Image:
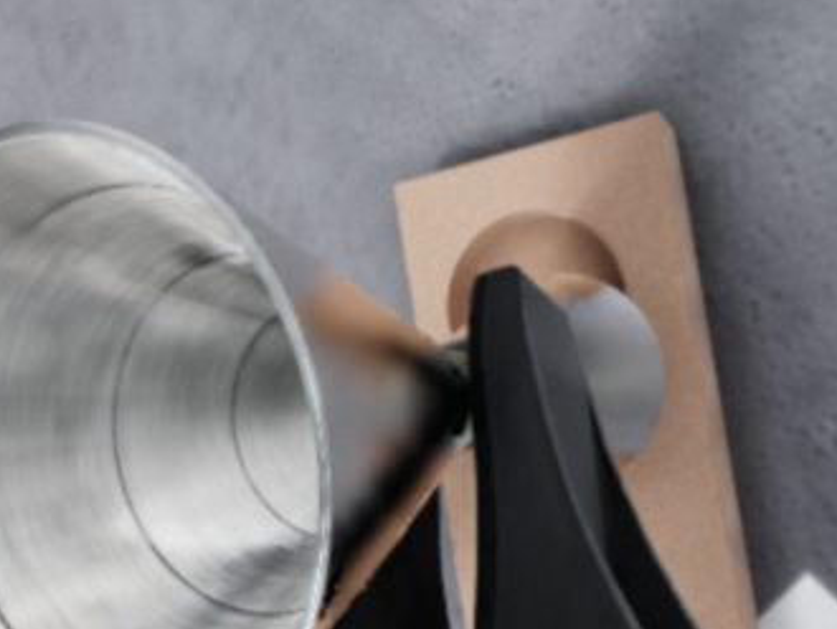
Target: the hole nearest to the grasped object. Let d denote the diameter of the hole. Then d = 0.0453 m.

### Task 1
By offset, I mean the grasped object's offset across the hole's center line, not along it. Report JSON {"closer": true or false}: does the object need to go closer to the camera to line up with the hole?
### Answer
{"closer": false}
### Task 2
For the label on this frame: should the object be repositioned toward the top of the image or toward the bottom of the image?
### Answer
Top
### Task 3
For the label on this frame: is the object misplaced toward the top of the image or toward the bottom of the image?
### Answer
Bottom
